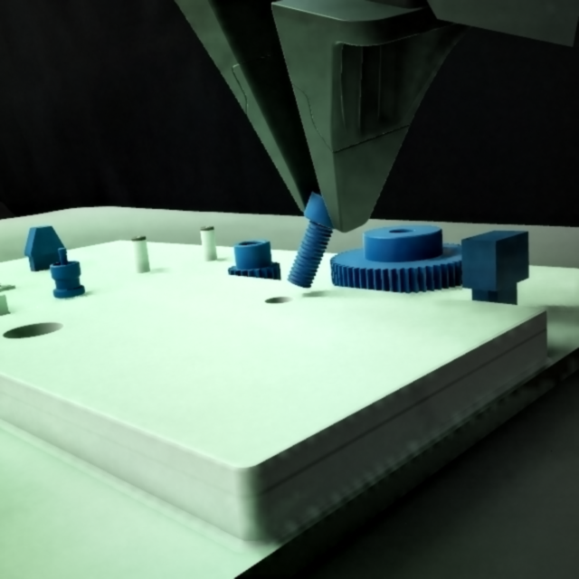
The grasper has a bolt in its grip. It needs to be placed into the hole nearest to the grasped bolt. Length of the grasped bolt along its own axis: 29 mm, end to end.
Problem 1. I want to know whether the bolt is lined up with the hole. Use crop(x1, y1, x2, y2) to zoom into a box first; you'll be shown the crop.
crop(210, 170, 360, 320)
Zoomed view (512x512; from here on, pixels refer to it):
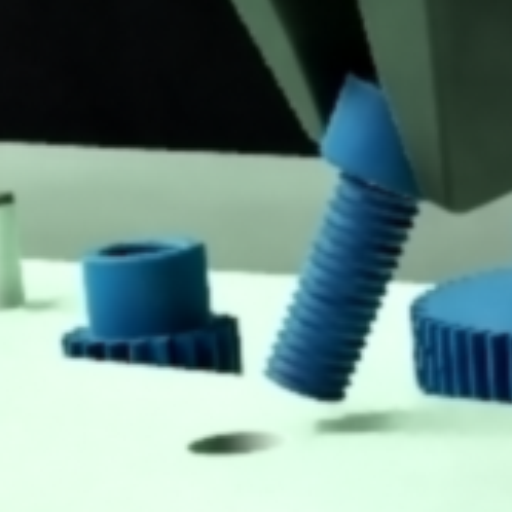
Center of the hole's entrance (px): [238, 442]
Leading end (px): [302, 385]
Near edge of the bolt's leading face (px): [303, 396]
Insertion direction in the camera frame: [0.09, 0.97, 0.21]
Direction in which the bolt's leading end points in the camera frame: [-0.35, 0.91, 0.23]
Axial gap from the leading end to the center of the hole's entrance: 0.0037 m
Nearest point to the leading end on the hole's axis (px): [234, 402]
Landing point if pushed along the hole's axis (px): [306, 424]

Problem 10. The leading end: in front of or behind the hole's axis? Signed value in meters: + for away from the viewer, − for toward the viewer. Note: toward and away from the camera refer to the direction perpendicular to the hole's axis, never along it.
0.0047

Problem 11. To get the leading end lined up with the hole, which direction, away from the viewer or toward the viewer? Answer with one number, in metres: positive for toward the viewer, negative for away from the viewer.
0.0047

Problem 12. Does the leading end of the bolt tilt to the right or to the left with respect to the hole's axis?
Left
